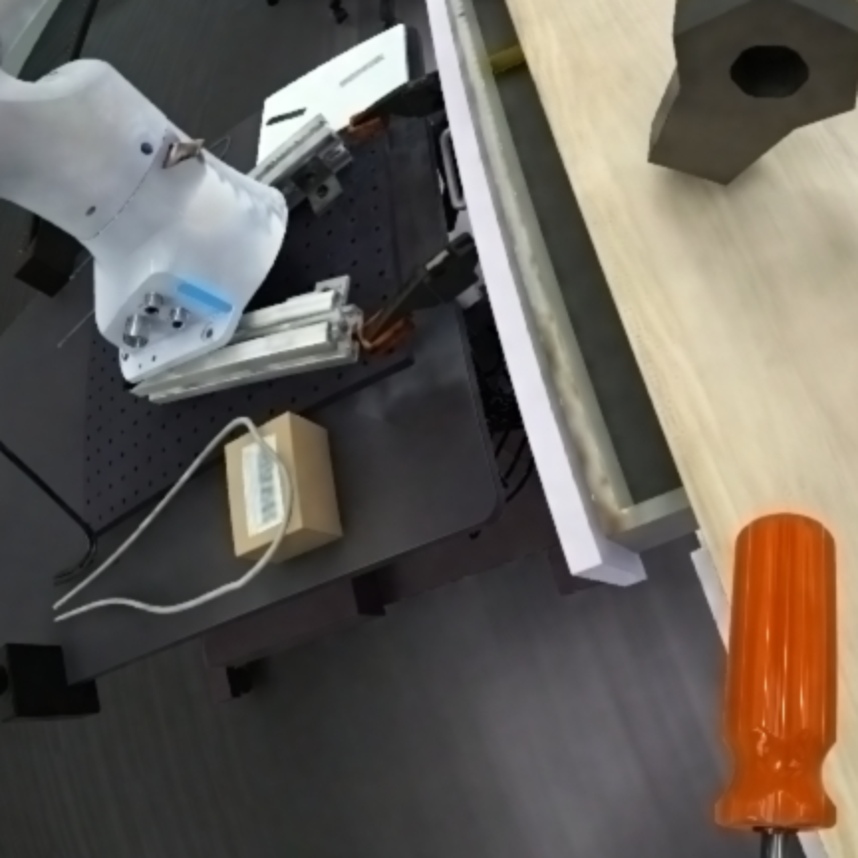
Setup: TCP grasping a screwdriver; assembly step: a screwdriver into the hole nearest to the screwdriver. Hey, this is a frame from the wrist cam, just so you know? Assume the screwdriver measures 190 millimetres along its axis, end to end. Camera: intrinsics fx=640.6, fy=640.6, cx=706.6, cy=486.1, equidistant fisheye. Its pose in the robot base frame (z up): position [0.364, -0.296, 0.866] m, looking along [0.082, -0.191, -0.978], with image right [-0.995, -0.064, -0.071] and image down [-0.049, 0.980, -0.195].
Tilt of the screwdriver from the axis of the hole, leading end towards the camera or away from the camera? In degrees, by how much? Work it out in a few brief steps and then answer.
If it were straight, the screwdriver would be seen about 83° from end-on
It's seen about 60° from end-on
Its back end leans 83 - 60 = 23° towards the camera, so its leading end points away from the camera
Final answer: 23 degrees away
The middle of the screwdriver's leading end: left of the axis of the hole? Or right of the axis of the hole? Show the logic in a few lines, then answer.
Leading end at (785, 531), hole at (769, 72)
Gap along the axis ≈ 192.2 mm
Pushed straight in, it lands at (775, 66)
Its miss has a component of 5.8 px right
Scale that way ≈ 2.38 px/mm
Offset = 5.8 / 2.38 = 2.4 mm
Final answer: right
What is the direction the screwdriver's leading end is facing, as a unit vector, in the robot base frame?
[0.01, -0.92, -0.39]
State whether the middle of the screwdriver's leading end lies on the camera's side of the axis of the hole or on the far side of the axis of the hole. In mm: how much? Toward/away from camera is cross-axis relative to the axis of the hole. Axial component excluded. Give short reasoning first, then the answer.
Leading end at (785, 531), hole at (769, 72)
Gap along the axis ≈ 192.2 mm
Pushed straight in, it lands at (775, 66)
Its miss has a component of 6.1 px towards the camera
Scale that way ≈ 1.67 px/mm
Offset = 6.1 / 1.67 = 3.7 mm
Final answer: 3.7 mm to the camera's side
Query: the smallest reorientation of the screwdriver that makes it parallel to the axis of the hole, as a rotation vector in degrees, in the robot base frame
[-23, -1, 1]
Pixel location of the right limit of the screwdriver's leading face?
(828, 532)
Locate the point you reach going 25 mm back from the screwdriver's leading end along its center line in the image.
(783, 609)
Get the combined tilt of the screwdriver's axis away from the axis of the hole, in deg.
23
